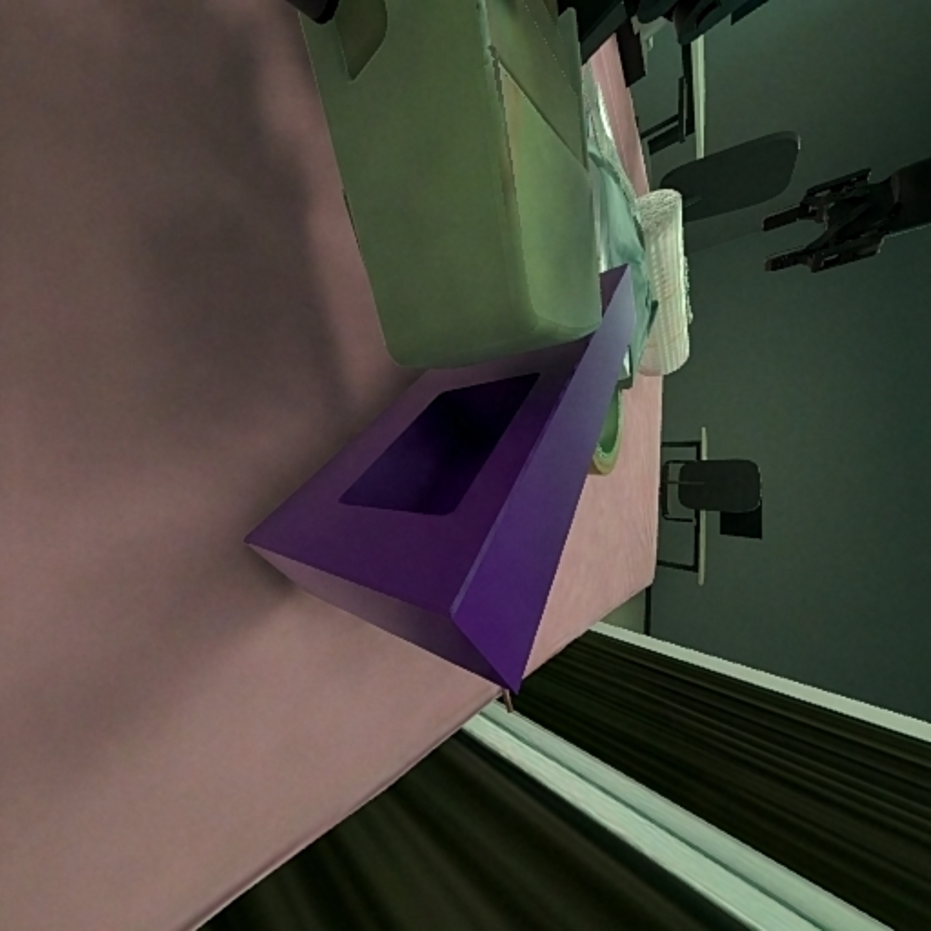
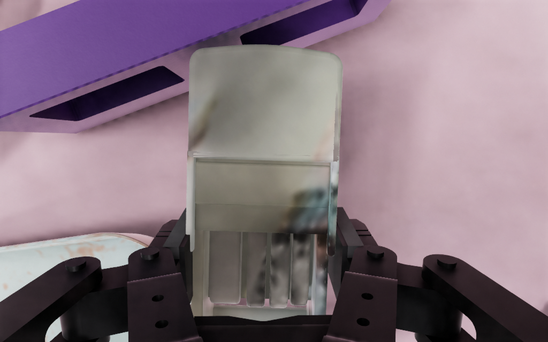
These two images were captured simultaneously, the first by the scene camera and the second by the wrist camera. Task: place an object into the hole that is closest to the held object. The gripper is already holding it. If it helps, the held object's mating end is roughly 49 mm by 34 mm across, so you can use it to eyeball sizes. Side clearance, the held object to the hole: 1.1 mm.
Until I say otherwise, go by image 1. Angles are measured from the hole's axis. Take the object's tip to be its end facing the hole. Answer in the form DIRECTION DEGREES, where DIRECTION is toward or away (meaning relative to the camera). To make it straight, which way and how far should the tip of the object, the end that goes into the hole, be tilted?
away 18
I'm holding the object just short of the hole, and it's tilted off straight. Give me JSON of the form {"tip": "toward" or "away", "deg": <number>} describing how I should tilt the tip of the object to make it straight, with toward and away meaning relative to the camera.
{"tip": "away", "deg": 18}
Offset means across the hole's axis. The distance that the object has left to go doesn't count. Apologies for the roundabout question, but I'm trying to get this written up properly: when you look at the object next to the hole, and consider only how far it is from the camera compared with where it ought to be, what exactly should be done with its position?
Move it closer to the camera
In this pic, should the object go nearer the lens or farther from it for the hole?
Nearer
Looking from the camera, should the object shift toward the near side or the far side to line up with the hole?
Near side
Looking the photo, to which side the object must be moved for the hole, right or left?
Left
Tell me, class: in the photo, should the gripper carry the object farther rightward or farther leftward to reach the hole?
It should carry it farther leftward.
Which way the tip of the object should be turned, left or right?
It should be turned to the right.
